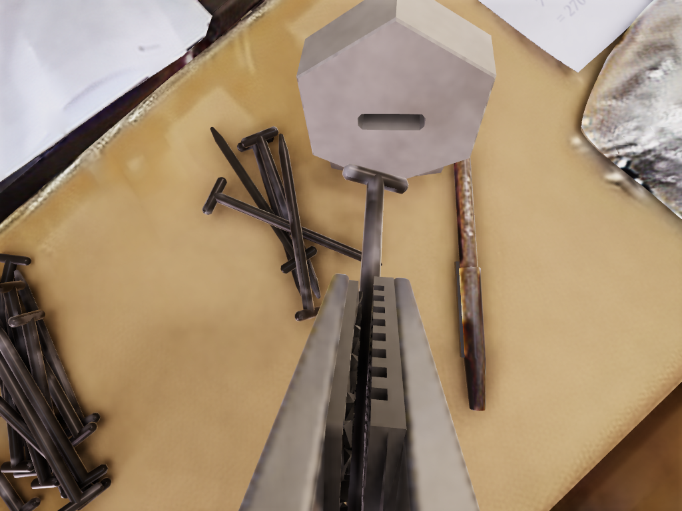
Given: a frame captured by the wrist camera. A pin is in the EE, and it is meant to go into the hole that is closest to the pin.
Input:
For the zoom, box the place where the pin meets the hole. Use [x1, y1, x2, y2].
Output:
[230, 60, 580, 410]
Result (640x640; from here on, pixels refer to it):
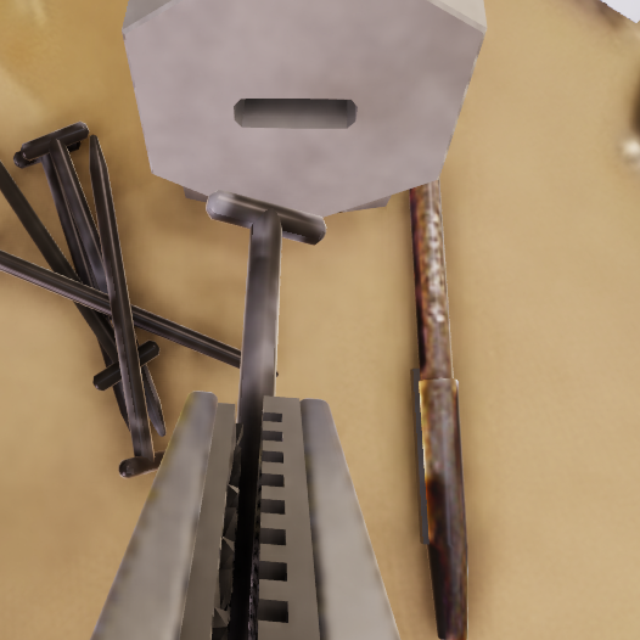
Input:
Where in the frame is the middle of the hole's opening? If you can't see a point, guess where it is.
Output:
[294, 113]
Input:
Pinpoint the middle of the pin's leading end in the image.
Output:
[267, 206]
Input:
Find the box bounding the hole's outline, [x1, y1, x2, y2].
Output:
[233, 98, 357, 128]
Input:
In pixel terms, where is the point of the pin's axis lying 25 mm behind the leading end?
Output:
[259, 342]
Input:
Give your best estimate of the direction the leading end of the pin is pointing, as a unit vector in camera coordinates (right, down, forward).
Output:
[0.09, -0.88, 0.46]
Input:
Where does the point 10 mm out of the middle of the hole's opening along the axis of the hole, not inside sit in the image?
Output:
[292, 156]
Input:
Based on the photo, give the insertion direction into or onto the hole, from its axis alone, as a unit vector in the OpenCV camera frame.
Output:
[0.10, -0.88, 0.46]
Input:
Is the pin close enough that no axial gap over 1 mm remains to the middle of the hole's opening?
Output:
No
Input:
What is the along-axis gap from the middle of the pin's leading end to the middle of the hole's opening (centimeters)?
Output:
2.08
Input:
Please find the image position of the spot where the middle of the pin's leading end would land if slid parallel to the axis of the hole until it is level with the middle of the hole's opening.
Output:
[274, 113]
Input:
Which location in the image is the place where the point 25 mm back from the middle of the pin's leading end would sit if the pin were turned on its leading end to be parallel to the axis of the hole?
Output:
[257, 342]
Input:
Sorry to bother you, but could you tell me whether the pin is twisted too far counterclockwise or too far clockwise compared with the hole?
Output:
Clockwise
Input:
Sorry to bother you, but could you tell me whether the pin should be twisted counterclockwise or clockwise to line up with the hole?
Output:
Counterclockwise
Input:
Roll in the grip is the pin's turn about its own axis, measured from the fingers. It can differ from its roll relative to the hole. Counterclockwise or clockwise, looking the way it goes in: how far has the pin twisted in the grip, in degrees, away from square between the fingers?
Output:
clockwise, 18 degrees
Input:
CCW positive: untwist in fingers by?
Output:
+18°
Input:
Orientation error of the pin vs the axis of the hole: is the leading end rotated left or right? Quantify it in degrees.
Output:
1 deg left
